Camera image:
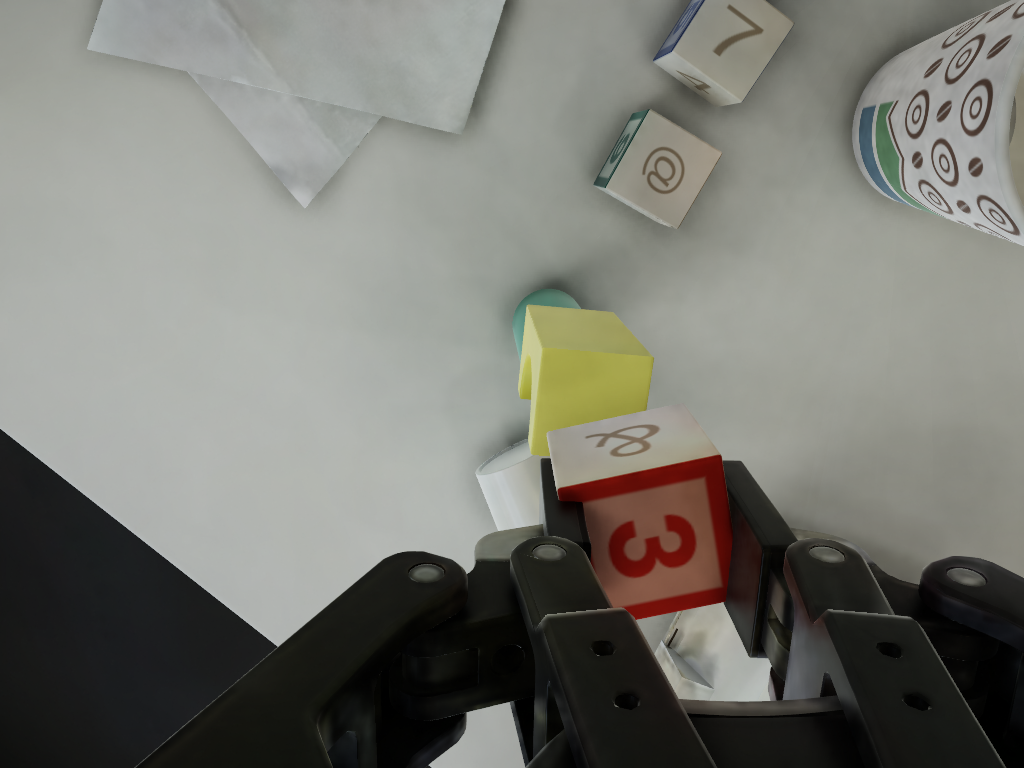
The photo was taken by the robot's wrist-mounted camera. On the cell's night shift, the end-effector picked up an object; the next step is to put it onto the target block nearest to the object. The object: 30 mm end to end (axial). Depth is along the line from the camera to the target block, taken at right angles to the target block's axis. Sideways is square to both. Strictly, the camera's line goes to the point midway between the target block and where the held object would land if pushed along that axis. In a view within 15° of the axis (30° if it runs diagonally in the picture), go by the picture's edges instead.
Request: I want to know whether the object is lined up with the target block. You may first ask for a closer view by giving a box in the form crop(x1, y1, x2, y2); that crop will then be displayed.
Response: crop(450, 310, 760, 620)
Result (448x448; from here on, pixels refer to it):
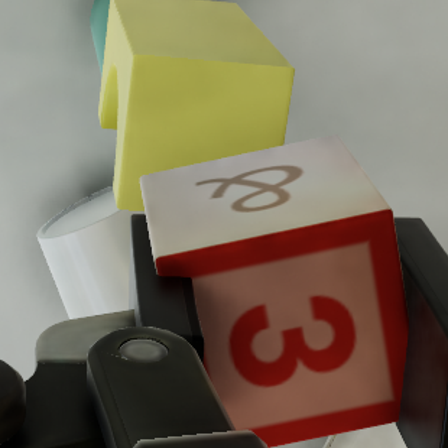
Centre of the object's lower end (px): (255, 245)
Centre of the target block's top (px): (204, 139)
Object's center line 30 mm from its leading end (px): (292, 340)
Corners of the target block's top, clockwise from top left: (132, 52), (297, 67), (274, 222), (115, 210)
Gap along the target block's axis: 33.0 mm
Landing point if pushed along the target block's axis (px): (221, 174)
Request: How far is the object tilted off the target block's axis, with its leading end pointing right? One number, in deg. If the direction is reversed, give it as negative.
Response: +2
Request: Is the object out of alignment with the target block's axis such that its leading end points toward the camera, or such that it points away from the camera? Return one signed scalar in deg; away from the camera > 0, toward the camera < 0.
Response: 0
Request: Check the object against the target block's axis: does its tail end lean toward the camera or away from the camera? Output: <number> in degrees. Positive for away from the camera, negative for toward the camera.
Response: 0
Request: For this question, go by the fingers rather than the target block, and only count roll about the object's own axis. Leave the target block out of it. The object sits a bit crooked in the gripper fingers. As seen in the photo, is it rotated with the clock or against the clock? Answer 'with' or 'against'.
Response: against
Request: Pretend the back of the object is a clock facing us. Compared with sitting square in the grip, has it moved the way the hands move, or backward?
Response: It has moved backward, 13°.
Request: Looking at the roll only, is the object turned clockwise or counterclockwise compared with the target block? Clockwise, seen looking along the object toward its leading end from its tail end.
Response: Counterclockwise
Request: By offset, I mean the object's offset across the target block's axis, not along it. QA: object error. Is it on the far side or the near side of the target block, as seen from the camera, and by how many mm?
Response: Far side, 7.2 mm
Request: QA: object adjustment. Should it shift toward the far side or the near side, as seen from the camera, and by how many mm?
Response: Near side, 7.2 mm
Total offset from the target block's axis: 7.2 mm
